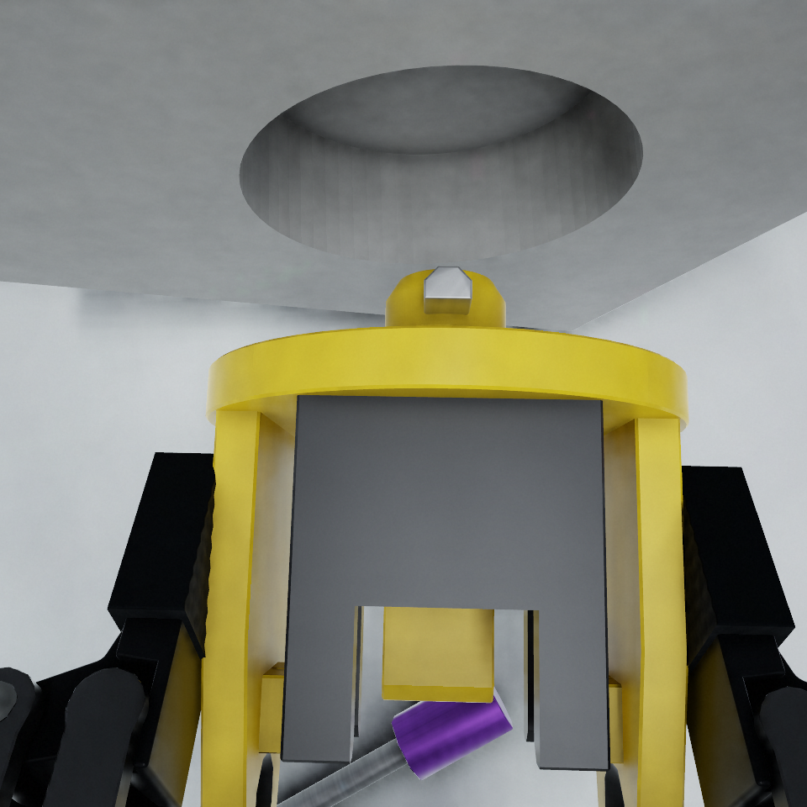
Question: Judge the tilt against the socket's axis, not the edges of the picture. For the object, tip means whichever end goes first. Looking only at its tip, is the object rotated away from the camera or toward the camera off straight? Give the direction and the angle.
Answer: Toward the camera, 2°

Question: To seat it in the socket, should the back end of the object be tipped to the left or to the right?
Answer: right

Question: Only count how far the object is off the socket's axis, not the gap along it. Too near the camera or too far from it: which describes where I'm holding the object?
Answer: Too near the camera.

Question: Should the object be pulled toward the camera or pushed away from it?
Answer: pushed
